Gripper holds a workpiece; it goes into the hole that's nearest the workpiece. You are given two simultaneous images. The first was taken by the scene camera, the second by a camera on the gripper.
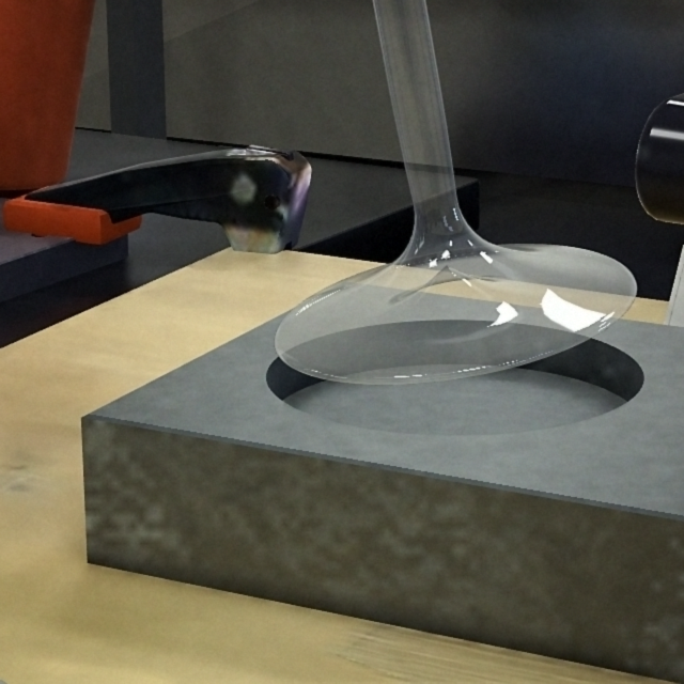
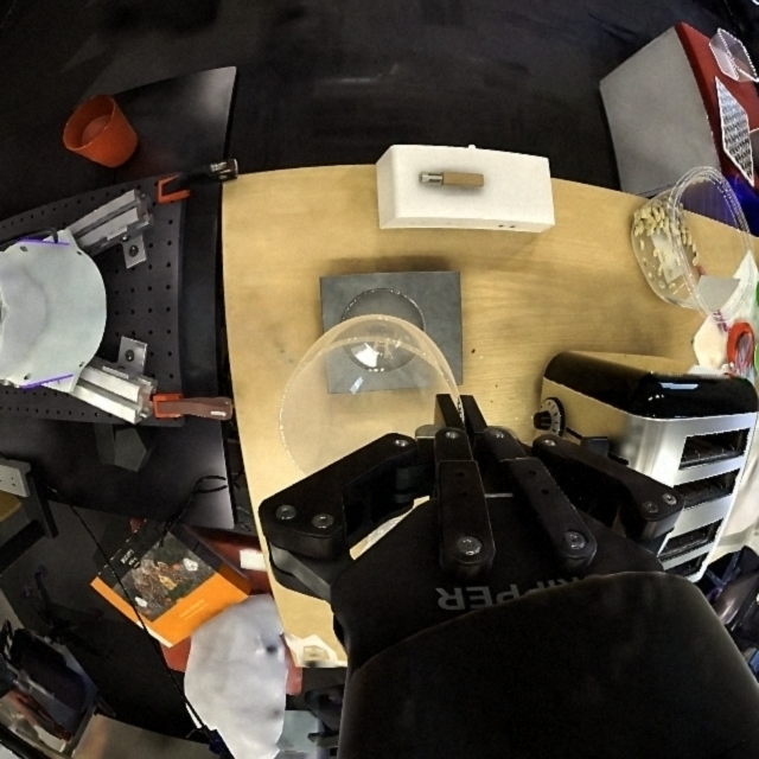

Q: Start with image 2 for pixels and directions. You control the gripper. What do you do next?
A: Swing the workpiece's rear end 7° right and 7° up in the image, pivoting on its leading end. Then push it straight in.
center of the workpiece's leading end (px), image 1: [454, 315]
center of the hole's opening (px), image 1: [454, 373]
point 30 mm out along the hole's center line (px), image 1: [454, 241]
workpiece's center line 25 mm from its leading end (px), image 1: [436, 207]
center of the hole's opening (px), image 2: [382, 330]
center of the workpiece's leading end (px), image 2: [383, 331]
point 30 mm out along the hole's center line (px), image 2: [385, 332]
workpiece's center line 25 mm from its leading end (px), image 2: [382, 336]
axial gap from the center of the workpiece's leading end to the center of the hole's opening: 13 mm
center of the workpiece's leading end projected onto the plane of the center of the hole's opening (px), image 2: [382, 330]
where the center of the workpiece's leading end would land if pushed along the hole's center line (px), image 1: [454, 373]
